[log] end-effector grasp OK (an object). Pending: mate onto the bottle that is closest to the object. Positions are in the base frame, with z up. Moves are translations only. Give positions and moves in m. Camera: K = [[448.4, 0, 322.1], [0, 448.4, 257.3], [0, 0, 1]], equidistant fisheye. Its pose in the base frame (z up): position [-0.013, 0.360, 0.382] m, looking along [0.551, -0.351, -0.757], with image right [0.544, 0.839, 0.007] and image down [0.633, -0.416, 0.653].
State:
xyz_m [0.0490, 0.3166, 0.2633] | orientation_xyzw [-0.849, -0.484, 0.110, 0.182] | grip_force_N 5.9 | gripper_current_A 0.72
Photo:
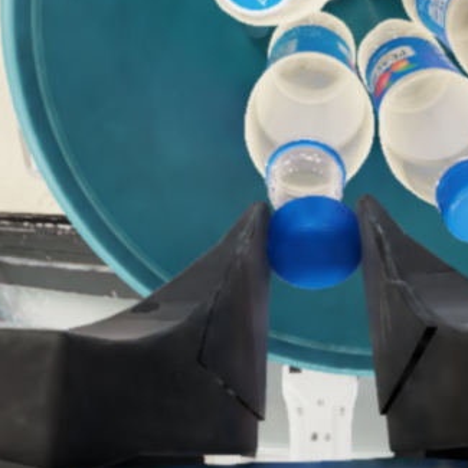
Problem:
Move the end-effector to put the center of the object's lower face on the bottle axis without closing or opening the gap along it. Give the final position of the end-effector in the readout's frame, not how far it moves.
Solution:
[0.0450, 0.3151, 0.2633]
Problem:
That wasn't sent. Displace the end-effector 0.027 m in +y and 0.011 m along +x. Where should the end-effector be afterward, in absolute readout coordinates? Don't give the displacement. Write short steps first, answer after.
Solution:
Now at [0.0490, 0.3166, 0.2633]
Move by [0.0110, 0.0270, 0.0000]
x: 0.0490 + 0.0110 = 0.0600
y: 0.3166 + 0.0270 = 0.3436
z: 0.2633 + 0.0000 = 0.2633
Final answer: [0.0600, 0.3436, 0.2633]
